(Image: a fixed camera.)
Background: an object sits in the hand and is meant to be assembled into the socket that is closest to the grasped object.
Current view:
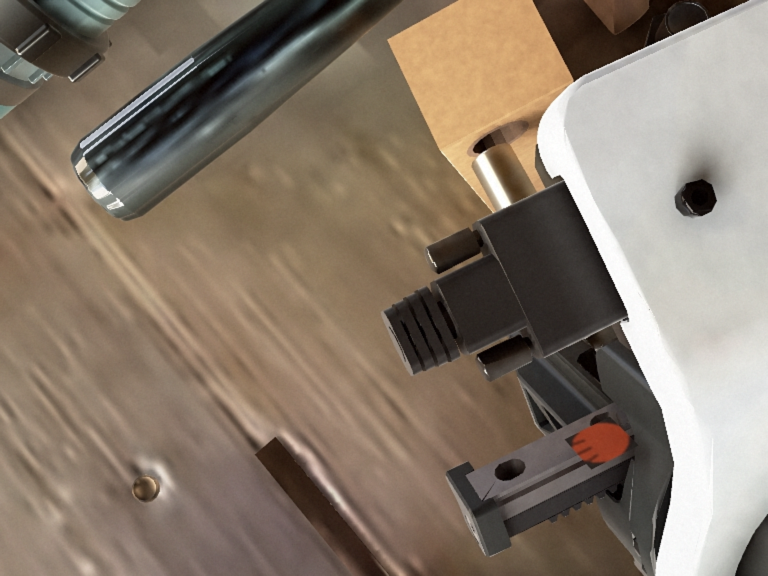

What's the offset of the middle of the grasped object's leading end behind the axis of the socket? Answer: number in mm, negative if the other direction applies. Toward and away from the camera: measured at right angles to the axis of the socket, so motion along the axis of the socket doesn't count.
-6.7
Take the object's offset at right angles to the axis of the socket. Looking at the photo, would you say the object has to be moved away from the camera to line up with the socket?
Yes
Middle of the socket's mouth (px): (497, 139)
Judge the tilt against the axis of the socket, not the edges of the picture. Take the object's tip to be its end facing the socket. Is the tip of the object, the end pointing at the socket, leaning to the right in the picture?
No
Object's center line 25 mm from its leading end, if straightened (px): (530, 237)
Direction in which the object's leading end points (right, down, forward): [-0.43, -0.86, 0.27]
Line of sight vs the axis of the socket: 71.6°
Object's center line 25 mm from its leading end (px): (534, 234)
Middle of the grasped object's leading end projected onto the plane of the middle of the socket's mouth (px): (482, 138)
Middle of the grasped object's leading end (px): (490, 155)
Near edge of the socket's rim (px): (494, 130)
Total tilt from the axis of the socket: 3.2°
